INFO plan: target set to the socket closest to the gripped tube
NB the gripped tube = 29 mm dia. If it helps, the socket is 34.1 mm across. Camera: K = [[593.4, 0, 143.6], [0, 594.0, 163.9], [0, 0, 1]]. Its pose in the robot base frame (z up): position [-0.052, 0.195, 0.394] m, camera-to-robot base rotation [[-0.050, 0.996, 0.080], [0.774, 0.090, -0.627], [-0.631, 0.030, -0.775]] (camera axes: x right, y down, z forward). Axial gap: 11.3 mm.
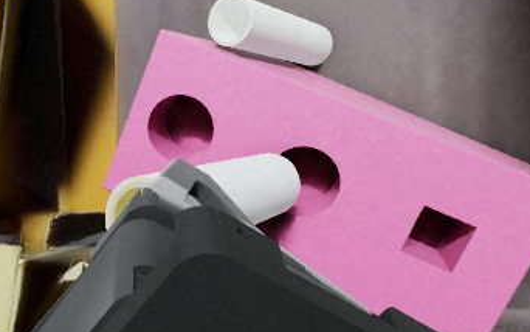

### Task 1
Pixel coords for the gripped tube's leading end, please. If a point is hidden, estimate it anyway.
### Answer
(269, 184)

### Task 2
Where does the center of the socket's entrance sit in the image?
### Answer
(303, 181)

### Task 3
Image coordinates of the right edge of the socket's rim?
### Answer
(340, 183)

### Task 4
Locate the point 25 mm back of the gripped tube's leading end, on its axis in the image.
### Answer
(248, 190)

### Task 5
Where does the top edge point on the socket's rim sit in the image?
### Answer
(304, 146)

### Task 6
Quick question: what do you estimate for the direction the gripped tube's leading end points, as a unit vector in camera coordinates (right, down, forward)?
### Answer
[0.54, -0.08, 0.84]

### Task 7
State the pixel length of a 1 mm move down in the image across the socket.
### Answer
2.0

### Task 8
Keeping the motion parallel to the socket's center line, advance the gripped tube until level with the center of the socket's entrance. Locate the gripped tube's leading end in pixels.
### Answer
(271, 179)

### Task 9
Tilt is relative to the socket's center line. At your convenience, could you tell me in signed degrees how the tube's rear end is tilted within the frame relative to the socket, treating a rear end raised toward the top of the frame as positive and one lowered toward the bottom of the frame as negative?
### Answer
+3.4°

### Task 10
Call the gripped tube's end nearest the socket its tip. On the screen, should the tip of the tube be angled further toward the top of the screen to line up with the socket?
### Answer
Yes

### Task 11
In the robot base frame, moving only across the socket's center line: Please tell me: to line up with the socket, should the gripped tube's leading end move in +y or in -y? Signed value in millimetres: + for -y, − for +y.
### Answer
-13.6

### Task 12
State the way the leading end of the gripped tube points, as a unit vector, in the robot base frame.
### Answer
[-0.04, -0.11, -0.99]

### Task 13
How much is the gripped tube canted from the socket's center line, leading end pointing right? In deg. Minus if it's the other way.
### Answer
+16.4

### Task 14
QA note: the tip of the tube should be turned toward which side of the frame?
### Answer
Left

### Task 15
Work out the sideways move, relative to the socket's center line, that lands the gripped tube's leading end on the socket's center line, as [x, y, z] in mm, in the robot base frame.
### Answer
[-0.3, 13.6, -5.7]

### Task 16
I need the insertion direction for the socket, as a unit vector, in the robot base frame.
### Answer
[-0.10, -0.39, -0.92]
